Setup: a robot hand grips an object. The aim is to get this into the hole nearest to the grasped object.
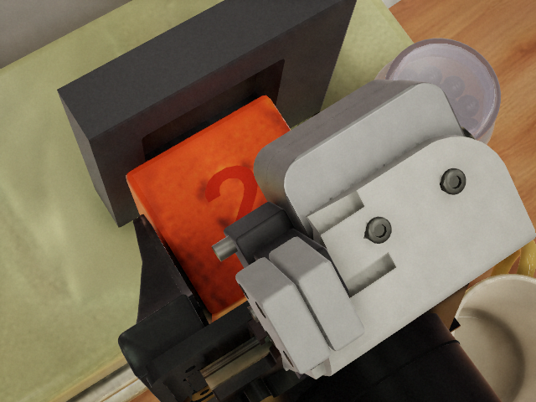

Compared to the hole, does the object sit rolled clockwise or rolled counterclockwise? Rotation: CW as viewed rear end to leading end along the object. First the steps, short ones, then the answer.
Across its leading end, its midline runs from (131, 192) to (261, 117)
Matched to the hole, that would run from (131, 192) to (261, 118)
So it's rolled about 2° counterclockwise
So: Counterclockwise
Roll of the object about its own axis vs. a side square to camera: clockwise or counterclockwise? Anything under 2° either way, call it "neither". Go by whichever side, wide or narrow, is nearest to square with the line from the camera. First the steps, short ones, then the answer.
Across its leading end, its midline runs from (131, 192) to (261, 117)
Square to the camera, that would run from (132, 195) to (261, 114)
So it's rolled about 8° clockwise
So: Clockwise
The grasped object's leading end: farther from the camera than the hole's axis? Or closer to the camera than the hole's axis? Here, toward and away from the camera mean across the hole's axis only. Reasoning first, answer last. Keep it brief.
Leading end at (197, 154), hole at (213, 128)
Gap along the axis ≈ 8.0 mm
Pushed straight in, it lands at (187, 138)
Its miss has a component of 5.8 px closer to the camera
Scale that way ≈ 0.77 px/mm
Offset = 5.8 / 0.77 = 7.5 mm
So: Closer
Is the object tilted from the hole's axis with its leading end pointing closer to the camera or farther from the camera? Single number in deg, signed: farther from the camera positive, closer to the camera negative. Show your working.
Leading end at (197, 154)
30 mm back along its center line: (236, 217)
If it were straight, that would be at (237, 216)
The difference has a component of 0.6 px farther from the camera
At about 0.54 px/mm, that's 0.6 / 0.54 = 1.1 mm
Its rear end leans asin(1.1 / 30) = 2° that way, so its leading end points closer to the camera
So: -2
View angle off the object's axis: 75°
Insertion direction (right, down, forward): [-0.54, -0.81, 0.21]
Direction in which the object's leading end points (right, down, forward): [-0.53, -0.83, 0.17]
